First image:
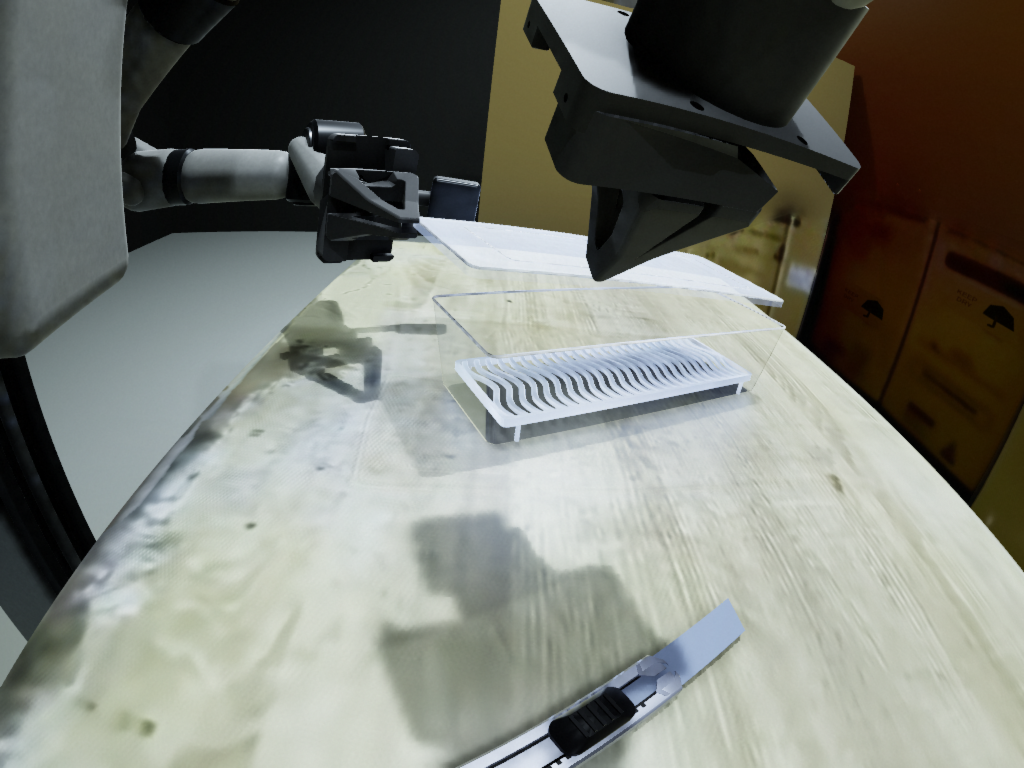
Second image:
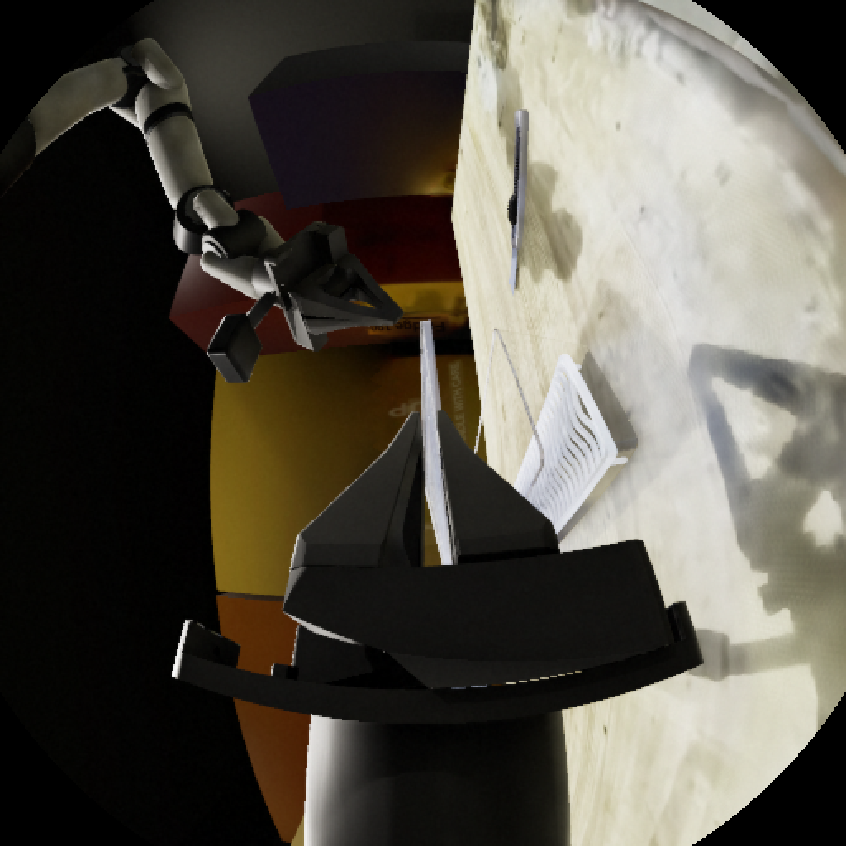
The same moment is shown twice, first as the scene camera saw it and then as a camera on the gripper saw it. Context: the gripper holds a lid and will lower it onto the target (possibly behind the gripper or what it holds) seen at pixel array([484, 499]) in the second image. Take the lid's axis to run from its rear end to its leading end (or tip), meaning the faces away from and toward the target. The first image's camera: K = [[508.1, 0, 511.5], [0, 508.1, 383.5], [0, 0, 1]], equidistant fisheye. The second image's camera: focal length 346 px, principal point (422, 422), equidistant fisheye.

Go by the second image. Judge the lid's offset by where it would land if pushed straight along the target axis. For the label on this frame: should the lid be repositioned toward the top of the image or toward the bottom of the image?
Top
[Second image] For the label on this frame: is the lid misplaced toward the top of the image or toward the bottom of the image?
Bottom
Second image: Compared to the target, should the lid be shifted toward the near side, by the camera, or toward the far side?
Toward the far side, 12 mm.
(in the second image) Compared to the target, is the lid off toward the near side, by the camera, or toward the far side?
Toward the near side, 12 mm.
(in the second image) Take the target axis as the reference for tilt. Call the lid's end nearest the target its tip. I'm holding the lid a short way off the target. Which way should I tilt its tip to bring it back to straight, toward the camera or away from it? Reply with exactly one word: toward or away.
away
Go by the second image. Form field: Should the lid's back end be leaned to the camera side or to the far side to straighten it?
The back end should be leaned 6° to the camera side.
